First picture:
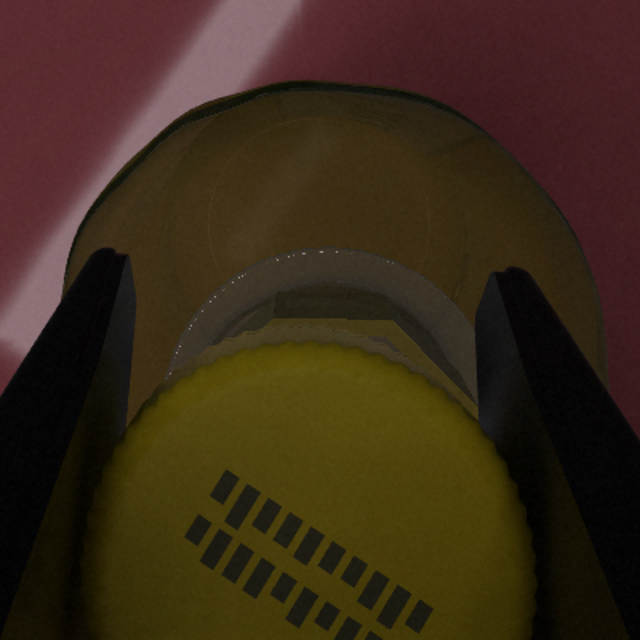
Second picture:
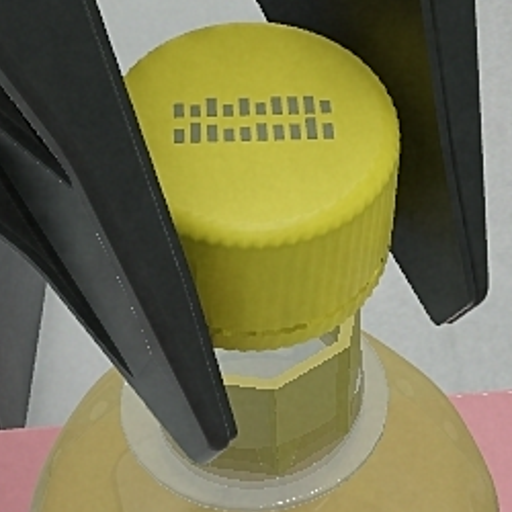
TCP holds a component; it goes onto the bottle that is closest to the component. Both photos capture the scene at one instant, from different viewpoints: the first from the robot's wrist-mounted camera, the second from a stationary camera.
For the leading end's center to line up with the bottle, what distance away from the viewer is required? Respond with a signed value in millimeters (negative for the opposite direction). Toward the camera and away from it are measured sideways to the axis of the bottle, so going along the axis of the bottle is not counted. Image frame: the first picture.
-3

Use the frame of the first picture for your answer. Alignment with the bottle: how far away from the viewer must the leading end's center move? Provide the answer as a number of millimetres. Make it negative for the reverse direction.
-3

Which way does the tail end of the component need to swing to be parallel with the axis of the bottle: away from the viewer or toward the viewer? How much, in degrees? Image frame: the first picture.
6 deg away

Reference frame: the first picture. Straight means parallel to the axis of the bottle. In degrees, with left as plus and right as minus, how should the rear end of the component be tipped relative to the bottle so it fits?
+2°

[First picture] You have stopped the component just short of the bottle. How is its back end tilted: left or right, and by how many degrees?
Right, 2°
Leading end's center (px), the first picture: (301, 524)
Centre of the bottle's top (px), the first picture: (332, 464)
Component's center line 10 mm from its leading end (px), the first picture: (304, 549)
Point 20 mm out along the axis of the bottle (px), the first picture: (337, 537)
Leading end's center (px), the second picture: (249, 235)
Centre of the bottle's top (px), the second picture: (249, 300)
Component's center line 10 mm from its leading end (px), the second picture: (250, 178)
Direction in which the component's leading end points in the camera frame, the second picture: [-0.03, 0.64, 0.76]
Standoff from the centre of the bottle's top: 7 mm
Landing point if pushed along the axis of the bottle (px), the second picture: (252, 273)
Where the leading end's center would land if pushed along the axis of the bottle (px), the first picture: (301, 501)
